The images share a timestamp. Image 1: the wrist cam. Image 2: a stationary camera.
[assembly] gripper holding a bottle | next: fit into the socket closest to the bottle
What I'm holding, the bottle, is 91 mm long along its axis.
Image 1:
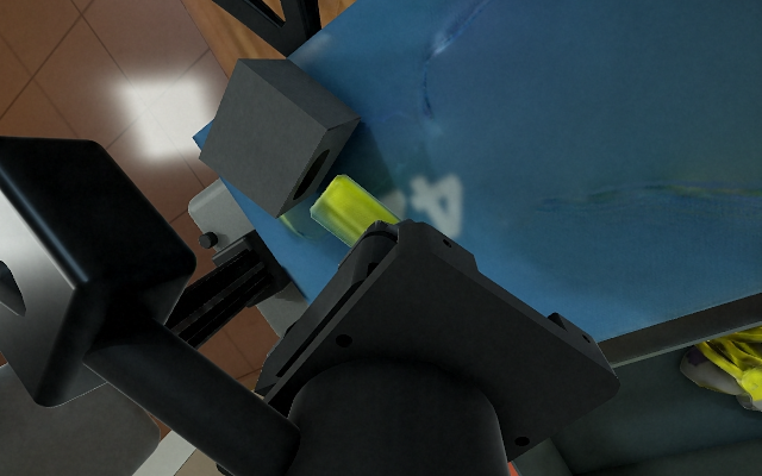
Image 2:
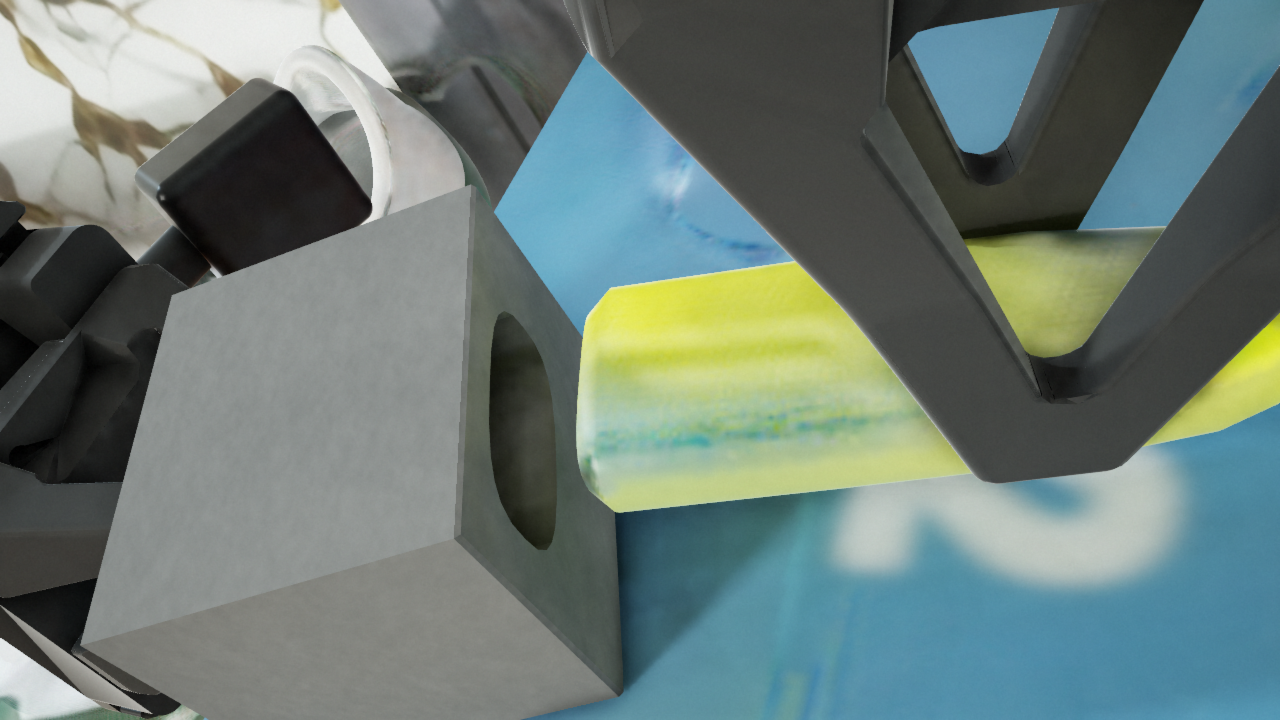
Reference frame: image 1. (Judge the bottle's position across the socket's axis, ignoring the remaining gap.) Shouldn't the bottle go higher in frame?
Yes
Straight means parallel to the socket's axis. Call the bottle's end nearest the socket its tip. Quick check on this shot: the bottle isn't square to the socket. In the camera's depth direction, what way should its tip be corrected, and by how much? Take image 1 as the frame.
Away from the camera, 11°
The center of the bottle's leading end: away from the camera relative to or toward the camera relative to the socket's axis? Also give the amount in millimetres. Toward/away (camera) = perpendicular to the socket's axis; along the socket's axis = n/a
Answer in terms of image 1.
toward, 2 mm
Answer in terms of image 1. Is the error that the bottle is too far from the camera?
No
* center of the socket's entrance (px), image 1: (311, 175)
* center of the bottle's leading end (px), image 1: (323, 192)
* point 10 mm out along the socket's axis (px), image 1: (327, 188)
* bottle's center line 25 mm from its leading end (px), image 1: (364, 224)
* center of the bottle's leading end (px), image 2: (590, 400)
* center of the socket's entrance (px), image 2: (524, 426)
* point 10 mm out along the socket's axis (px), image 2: (601, 402)
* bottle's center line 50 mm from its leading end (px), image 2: (1046, 346)
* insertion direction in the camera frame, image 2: [-0.92, 0.29, 0.26]
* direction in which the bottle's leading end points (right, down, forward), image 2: [-0.97, 0.12, 0.20]
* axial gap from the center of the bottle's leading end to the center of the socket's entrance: 10 mm
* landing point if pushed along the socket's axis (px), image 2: (513, 424)
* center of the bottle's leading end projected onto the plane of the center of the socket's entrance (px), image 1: (306, 179)
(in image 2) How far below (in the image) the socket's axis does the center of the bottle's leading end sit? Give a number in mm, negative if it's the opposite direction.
-1
